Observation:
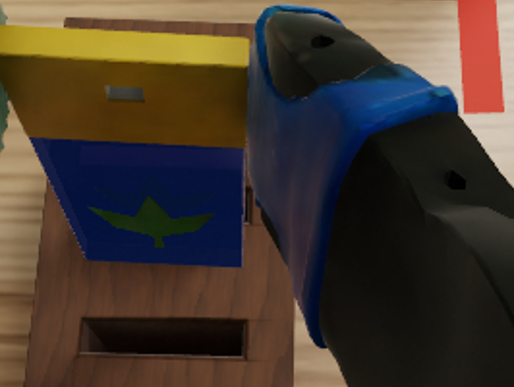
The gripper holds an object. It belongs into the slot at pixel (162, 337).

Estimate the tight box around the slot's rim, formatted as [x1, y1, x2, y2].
[76, 316, 246, 359]

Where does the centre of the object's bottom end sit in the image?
[165, 255]

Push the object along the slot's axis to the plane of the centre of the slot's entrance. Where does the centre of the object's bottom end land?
[171, 273]

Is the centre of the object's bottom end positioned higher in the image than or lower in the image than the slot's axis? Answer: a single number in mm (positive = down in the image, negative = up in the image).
-11.2

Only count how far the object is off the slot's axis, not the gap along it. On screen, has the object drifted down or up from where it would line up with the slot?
Up

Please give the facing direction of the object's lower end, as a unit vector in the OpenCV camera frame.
[-0.04, 0.42, 0.90]

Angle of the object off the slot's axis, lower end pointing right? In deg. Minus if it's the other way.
-1

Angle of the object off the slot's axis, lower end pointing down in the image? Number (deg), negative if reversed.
3

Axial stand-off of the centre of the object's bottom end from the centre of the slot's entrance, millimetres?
Hard to tell when looking along the axis: probably 0 to 20 mm. A look from the side would help.

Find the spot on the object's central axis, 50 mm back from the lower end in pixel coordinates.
[140, 141]

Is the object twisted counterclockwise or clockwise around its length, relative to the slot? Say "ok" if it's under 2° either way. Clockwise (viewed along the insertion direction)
ok

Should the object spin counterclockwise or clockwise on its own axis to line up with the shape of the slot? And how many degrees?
Counterclockwise, 1°
